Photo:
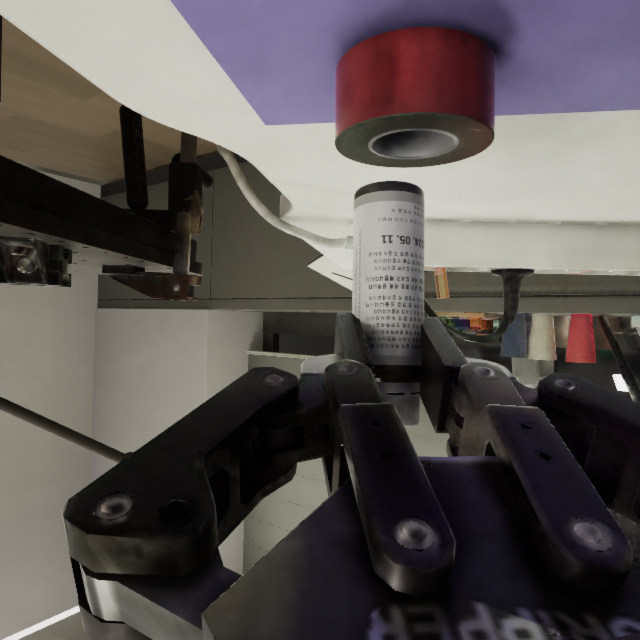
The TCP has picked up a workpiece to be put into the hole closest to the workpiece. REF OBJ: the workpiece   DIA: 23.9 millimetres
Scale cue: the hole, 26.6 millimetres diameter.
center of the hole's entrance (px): [412, 145]
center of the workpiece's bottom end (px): [388, 191]
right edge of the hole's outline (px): [454, 144]
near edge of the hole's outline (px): [414, 130]
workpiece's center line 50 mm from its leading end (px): [387, 337]
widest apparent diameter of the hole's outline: 82 px
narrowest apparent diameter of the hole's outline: 27 px
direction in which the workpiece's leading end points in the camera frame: [0.02, -1.00, 0.08]
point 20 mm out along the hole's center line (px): [411, 205]
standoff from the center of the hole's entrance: 0.015 m
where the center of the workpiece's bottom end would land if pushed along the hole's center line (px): [390, 148]

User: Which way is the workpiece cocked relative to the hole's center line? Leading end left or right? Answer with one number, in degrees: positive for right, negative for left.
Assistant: -1

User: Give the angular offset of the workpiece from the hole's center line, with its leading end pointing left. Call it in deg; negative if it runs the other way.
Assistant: 1

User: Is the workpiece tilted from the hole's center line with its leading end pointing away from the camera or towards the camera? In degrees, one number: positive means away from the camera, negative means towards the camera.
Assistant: 5

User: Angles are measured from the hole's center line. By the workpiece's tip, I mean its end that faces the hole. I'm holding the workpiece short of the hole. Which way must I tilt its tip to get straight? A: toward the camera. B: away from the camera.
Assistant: A

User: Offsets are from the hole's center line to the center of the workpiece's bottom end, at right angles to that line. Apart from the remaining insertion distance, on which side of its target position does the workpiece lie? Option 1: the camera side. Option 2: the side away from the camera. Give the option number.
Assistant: 2

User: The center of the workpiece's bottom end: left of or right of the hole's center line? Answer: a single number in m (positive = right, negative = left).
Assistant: -0.008

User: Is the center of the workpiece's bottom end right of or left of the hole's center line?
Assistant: left
